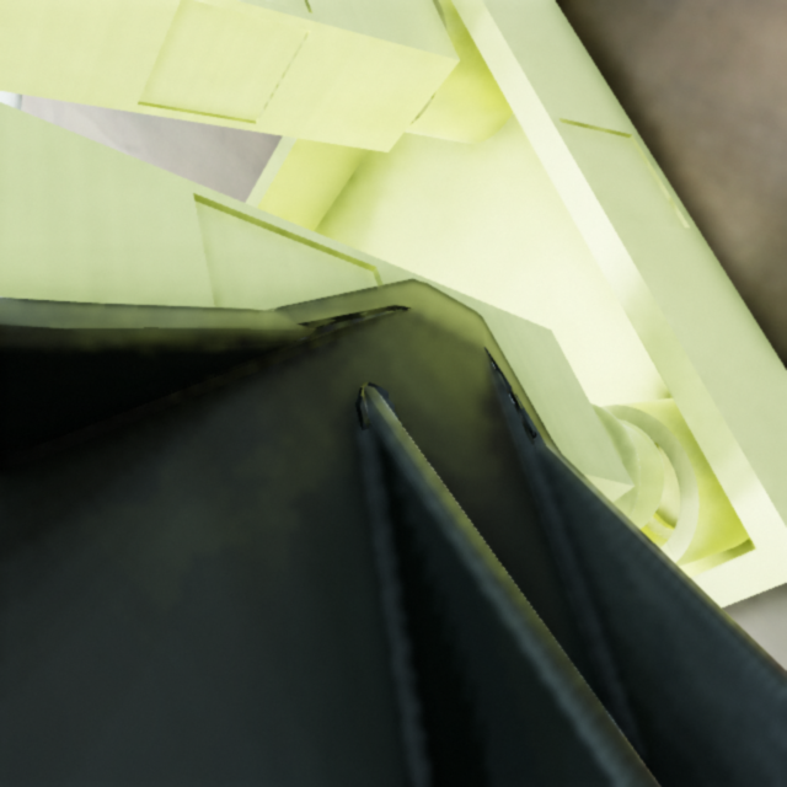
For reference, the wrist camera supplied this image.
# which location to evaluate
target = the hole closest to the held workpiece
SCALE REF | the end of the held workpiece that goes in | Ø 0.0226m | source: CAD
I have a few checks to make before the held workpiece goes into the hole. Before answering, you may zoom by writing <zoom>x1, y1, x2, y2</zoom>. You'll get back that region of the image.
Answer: <zoom>457, 330, 787, 660</zoom>
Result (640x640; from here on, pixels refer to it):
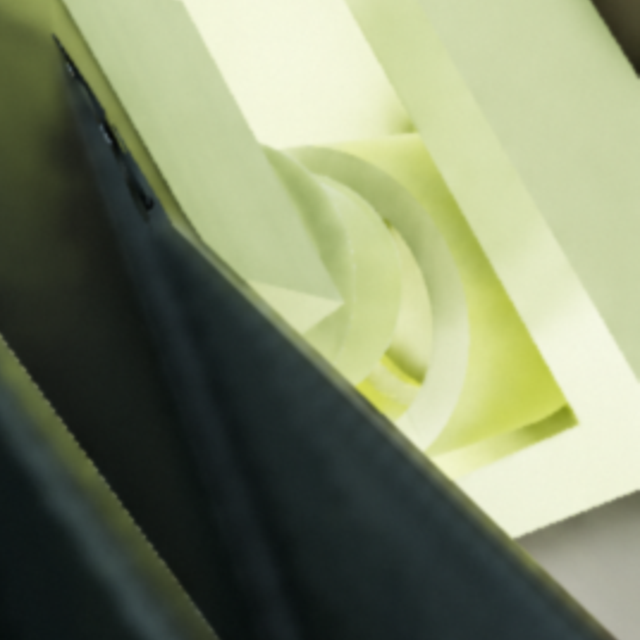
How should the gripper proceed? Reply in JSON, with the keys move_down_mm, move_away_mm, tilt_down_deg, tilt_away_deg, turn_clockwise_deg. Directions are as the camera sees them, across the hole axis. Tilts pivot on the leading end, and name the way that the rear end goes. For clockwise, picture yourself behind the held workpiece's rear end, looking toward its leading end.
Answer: {"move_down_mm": 2.0, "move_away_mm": 3.8, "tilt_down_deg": 15, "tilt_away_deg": 6, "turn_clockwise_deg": 0}
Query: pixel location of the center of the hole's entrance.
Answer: [314, 312]
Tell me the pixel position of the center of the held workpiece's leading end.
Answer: [306, 292]
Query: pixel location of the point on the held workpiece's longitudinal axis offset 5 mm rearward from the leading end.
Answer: [273, 284]
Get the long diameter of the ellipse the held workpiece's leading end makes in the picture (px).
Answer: 227 px
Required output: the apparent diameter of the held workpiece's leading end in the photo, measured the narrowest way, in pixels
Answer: 190 px
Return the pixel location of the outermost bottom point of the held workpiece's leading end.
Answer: [319, 406]
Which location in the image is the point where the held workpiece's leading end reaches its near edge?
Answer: [409, 272]
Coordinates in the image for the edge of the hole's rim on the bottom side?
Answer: [349, 443]
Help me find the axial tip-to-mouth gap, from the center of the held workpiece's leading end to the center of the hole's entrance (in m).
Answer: 0.005 m
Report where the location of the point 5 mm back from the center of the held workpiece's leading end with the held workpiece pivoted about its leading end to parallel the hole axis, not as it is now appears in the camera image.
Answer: [271, 300]
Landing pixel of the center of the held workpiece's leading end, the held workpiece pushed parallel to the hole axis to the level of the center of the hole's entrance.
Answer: [341, 285]
